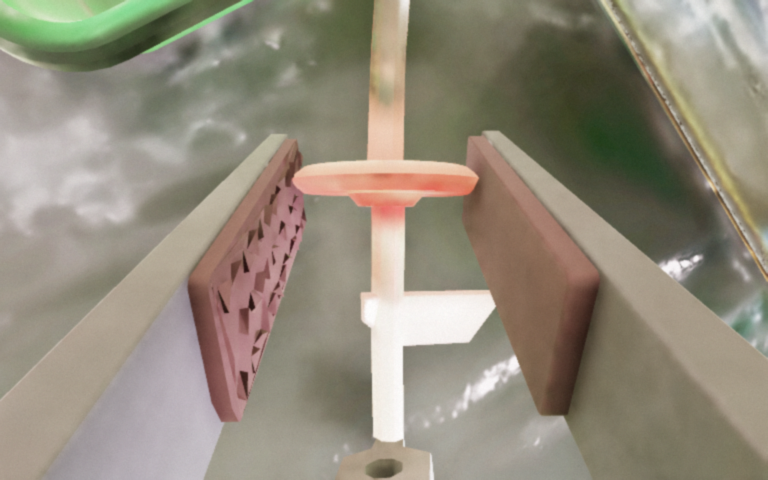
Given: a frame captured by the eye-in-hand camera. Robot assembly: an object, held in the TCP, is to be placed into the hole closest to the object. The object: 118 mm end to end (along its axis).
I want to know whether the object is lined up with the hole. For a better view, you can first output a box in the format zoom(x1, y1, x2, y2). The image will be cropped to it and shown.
zoom(260, 230, 510, 480)
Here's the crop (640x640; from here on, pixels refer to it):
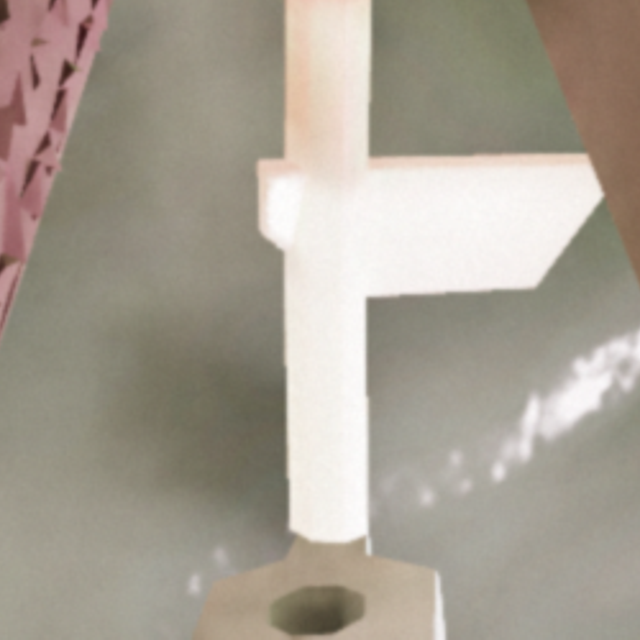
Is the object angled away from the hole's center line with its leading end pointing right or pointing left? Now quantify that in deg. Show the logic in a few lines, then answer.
Leading end at [328, 525]
30 mm back along its center line: [331, 168]
If it were straight, that would be at [289, 167]
The difference has a component of 41.5 px right
At about 12.16 px/mm, that's 41.5 / 12.16 = 3.4 mm
Its back end leans asin(3.4 / 30) = 7° that way, so its leading end points left
=> left, 7°
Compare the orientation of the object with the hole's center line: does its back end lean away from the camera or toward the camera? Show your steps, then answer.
If it were straight, the object would be seen about 66° from end-on
It's seen about 63° from end-on
Its back end leans 66 - 63 = 3° toward the camera, so its leading end points away from the camera
=> toward
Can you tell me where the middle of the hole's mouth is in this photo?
[316, 609]
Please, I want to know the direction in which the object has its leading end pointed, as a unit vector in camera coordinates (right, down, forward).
[-0.01, 1.00, 0.06]
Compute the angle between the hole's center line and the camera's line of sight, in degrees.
63°
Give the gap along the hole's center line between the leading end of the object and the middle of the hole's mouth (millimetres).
6.9 mm
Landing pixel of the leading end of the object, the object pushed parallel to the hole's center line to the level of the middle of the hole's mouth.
[337, 607]
